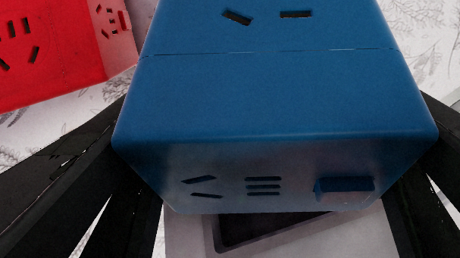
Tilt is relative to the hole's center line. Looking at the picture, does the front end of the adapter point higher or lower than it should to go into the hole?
lower

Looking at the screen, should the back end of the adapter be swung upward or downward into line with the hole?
downward

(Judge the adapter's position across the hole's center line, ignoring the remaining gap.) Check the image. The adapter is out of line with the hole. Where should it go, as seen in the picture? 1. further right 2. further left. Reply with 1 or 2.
1

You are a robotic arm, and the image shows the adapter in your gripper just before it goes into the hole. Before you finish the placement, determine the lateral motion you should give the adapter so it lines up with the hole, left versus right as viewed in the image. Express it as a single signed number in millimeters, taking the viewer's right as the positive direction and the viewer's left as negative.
+5.0 mm

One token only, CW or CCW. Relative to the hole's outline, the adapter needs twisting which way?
CCW

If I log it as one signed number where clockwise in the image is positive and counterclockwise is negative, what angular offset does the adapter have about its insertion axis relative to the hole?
13°

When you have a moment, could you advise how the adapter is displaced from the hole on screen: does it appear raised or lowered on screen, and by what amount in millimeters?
Raised, 1.0 mm

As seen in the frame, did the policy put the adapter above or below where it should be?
Above
